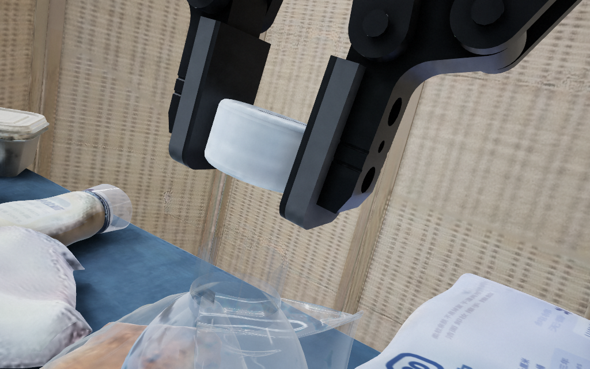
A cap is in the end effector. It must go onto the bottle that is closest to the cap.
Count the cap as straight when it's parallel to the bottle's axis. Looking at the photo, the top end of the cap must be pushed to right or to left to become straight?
left
